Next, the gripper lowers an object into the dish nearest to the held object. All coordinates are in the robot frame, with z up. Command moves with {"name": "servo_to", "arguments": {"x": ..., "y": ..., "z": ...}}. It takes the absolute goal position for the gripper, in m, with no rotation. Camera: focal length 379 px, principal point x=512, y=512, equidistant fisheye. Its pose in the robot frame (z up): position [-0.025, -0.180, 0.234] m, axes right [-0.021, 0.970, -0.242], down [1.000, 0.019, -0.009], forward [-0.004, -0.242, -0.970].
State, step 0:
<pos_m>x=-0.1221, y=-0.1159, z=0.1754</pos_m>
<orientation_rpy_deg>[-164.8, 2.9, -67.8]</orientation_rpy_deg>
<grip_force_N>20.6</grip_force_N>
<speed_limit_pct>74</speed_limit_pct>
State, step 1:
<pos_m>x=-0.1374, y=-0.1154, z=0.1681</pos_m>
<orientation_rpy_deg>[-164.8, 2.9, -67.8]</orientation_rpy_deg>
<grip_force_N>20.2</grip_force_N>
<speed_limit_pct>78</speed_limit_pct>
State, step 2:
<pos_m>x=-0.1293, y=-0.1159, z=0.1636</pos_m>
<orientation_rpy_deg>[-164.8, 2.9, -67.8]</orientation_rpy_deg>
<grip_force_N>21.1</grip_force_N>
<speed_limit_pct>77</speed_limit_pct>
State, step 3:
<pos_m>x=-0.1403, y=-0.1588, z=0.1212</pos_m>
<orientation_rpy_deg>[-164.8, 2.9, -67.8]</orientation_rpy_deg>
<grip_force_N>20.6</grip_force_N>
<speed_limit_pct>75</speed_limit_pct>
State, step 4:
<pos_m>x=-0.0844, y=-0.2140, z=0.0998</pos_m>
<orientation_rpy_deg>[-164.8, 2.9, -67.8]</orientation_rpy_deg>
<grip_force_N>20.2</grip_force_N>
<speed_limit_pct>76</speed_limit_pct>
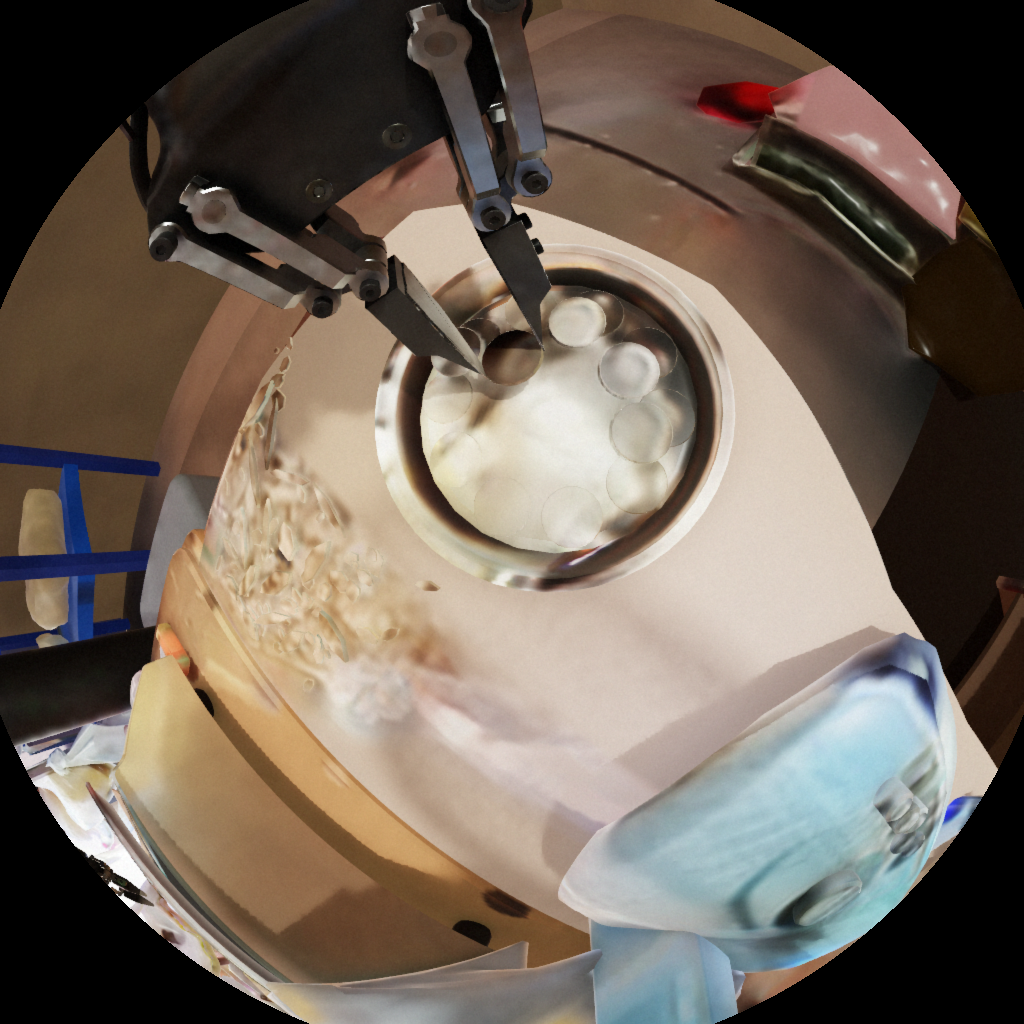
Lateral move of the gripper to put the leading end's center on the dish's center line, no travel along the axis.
{"name": "servo_to", "arguments": {"x": -0.0699, "y": -0.2032, "z": 0.0998}}
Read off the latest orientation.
[-164.8, 2.9, -67.8]
